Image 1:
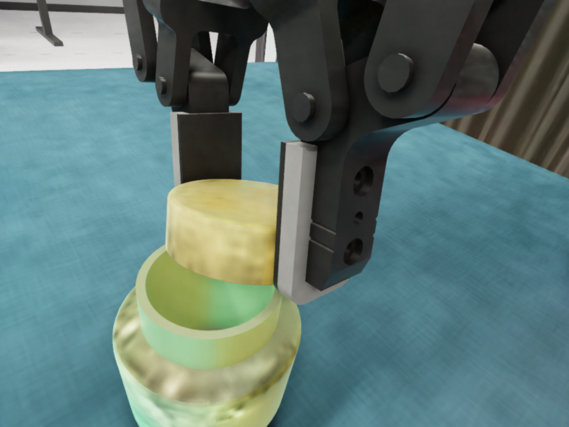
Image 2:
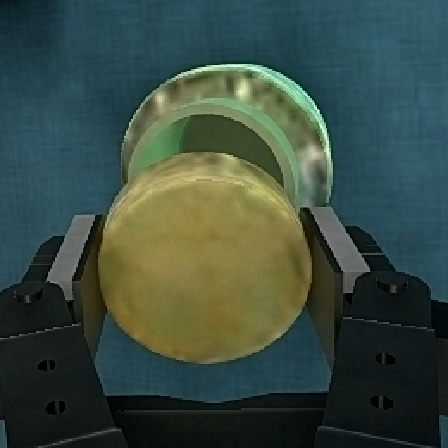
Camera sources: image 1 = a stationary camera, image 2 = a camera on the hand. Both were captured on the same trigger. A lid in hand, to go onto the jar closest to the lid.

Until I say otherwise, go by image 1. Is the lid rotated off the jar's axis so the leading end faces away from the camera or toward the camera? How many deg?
17° toward

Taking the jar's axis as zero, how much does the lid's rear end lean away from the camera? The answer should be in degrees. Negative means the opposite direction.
+17

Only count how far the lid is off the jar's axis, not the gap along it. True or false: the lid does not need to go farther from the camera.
True

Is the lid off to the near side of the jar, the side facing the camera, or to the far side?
far

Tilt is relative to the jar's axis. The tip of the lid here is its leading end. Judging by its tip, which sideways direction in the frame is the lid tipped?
Left

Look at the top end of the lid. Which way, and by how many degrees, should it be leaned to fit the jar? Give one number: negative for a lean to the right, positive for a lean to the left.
+2°

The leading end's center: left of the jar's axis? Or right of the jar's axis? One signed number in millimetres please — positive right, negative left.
+9.7

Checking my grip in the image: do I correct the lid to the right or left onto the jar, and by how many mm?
Left, 9.7 mm
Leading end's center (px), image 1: [247, 246]
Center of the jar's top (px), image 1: [212, 277]
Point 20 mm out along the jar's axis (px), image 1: [214, 222]
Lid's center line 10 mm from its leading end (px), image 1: [251, 214]
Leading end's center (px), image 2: [201, 242]
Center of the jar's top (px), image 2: [208, 188]
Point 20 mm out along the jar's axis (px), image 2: [189, 210]
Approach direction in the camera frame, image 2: [0.29, -0.14, 0.95]
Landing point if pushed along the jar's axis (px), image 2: [208, 233]
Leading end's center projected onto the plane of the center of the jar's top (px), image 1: [246, 264]

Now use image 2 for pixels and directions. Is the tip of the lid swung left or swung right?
It's swung left.
